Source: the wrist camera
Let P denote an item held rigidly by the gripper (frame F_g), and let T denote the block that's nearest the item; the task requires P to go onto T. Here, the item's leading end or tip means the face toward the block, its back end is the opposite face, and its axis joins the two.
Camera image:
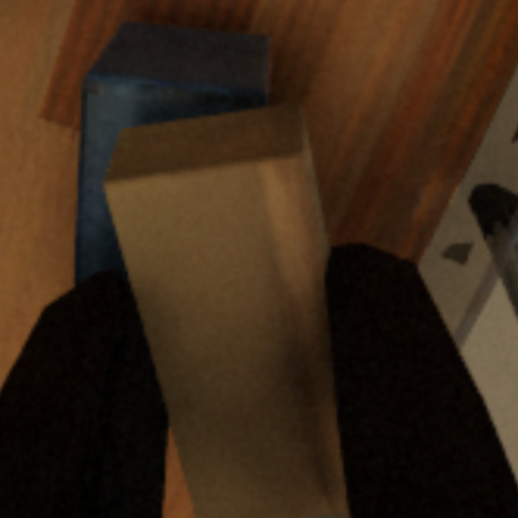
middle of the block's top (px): [160, 269]
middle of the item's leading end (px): [250, 290]
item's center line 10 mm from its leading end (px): [246, 340]
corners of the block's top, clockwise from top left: [78, 78], [270, 97], [234, 439], [64, 421]
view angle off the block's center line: 34.9 deg
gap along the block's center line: 4 mm
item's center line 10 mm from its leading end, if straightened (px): [246, 336]
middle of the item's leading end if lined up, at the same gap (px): [157, 283]
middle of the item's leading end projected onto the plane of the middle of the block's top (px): [251, 276]
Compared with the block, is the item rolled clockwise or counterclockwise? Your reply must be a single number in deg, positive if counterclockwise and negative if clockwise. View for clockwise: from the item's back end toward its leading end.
15.6
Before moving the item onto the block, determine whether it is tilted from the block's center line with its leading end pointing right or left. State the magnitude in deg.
0.7 deg left
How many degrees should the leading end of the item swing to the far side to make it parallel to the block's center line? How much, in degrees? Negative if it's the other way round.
4.4
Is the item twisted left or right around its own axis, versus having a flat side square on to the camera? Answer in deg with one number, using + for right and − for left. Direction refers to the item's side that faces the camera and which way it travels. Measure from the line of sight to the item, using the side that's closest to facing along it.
-13.6
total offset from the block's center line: 14 mm
